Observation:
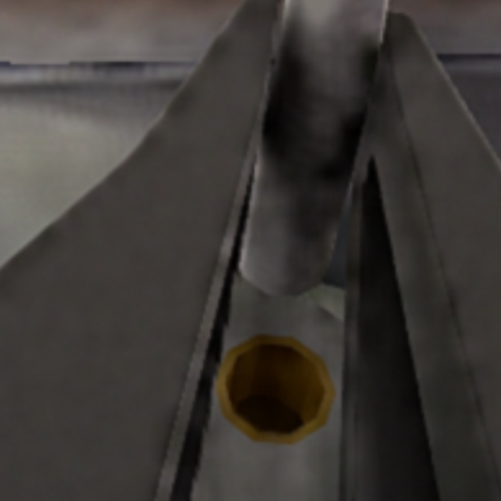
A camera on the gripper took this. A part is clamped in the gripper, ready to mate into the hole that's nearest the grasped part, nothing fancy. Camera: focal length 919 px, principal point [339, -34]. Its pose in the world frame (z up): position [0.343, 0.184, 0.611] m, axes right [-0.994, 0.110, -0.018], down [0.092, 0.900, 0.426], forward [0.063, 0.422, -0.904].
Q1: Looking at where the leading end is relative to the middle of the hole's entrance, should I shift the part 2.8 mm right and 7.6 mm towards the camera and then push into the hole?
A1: Yes. It's already straight, so go ahead.

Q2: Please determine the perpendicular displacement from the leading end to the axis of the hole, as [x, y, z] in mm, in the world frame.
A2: [-1.5, 2.1, 7.7]

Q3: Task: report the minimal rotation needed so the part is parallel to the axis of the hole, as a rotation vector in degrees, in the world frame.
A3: [0, 0, 0]

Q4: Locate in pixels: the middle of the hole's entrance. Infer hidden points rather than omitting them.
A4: [275, 386]

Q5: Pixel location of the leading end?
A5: [281, 260]

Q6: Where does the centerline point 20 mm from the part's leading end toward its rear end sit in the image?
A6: [303, 153]

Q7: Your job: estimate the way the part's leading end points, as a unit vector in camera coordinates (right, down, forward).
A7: [-0.16, 0.79, 0.60]

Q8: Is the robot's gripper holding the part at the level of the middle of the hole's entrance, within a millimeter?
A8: No

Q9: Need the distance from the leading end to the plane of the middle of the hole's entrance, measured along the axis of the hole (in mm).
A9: 15.4

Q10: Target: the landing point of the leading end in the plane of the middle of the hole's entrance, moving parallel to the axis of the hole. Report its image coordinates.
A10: [266, 328]

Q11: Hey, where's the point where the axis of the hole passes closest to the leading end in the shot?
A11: [291, 320]
